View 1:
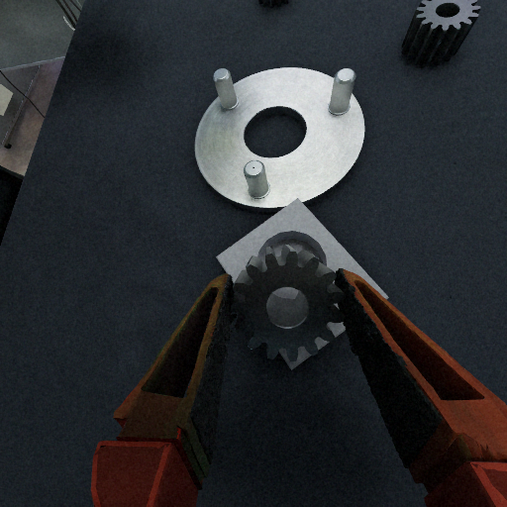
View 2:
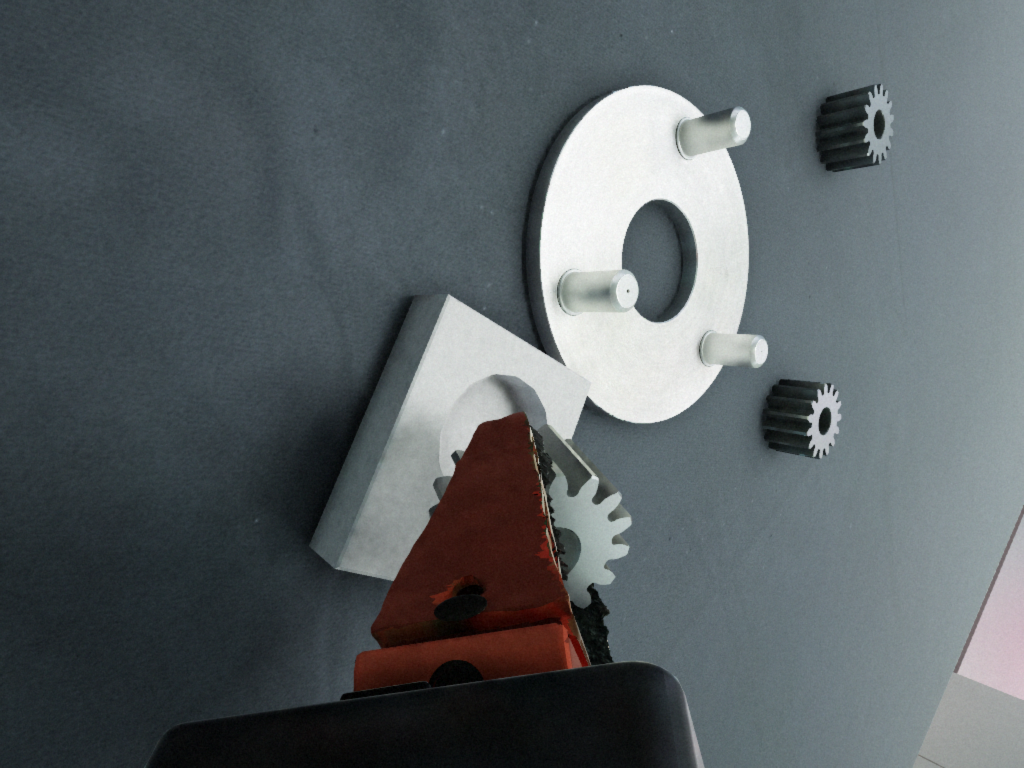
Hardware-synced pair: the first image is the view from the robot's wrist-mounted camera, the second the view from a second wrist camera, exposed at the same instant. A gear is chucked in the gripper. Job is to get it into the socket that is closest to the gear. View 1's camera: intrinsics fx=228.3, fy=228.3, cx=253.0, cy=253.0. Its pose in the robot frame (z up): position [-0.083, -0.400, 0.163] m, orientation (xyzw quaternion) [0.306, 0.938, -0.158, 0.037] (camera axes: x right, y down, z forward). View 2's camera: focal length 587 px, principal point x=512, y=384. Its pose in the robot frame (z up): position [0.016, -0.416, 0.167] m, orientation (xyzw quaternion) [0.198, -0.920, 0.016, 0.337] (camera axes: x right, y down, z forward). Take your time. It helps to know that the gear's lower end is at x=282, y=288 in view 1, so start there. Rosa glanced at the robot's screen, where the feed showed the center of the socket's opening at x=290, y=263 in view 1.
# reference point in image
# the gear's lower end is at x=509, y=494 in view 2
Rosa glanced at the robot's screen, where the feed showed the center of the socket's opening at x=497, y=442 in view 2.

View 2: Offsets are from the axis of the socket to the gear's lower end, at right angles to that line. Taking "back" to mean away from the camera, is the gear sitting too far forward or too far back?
too far forward

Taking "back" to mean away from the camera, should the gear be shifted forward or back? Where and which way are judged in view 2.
back

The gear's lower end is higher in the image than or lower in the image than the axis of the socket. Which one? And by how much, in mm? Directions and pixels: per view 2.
12.7 mm lower
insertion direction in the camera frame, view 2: [-0.63, -0.10, 0.77]
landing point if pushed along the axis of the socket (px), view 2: x=446, y=468
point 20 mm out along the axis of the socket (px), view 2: x=539, y=454
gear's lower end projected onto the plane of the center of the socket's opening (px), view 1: x=284, y=295
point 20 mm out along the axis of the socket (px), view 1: x=290, y=254

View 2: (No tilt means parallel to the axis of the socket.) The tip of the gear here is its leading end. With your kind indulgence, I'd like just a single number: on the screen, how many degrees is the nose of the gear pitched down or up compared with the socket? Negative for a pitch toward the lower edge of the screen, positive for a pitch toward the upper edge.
+21.5°

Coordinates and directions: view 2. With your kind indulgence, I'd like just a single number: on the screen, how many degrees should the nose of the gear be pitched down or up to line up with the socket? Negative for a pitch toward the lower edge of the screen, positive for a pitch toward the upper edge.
-21.5°
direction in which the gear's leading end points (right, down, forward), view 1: [0.05, -0.11, 0.99]
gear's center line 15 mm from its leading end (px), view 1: x=284, y=298

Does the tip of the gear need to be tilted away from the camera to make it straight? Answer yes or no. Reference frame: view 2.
no

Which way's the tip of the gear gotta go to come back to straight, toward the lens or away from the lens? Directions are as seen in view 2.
Toward

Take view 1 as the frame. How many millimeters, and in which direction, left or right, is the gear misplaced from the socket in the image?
4.4 mm, left

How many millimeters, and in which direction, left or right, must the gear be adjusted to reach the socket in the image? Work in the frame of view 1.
4.4 mm, right
